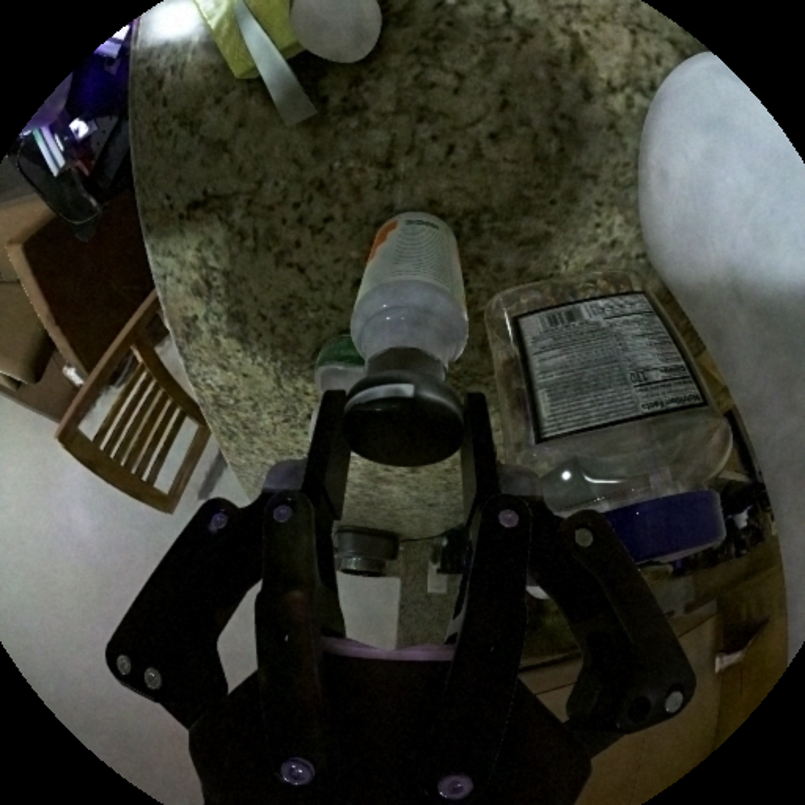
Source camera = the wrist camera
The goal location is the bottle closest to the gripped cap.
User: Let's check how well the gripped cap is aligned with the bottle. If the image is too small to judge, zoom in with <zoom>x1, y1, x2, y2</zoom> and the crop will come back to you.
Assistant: <zoom>270, 310, 460, 500</zoom>
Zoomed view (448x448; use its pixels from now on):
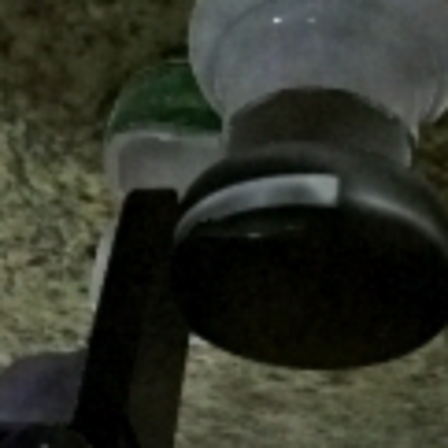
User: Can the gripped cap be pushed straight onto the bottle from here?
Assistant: Yes. It's lined up and straight, so slide it straight on.
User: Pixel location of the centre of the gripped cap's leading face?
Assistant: [314, 229]
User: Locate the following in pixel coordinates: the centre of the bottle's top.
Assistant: [318, 157]
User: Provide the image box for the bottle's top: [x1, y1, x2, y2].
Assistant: [218, 86, 418, 215]
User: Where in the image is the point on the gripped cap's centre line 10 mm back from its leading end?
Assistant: [311, 287]
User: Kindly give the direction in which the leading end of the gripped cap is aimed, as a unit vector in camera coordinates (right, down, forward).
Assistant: [0.05, -0.81, 0.58]
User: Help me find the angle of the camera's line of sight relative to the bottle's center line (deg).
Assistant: 50 deg
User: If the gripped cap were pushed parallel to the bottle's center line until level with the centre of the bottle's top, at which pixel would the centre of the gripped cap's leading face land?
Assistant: [320, 156]
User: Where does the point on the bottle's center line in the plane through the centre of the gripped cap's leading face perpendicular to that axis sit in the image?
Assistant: [312, 230]
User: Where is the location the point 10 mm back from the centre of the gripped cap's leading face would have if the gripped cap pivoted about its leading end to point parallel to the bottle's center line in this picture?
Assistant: [310, 288]
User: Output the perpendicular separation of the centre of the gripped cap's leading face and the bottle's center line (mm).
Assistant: 0.5 mm
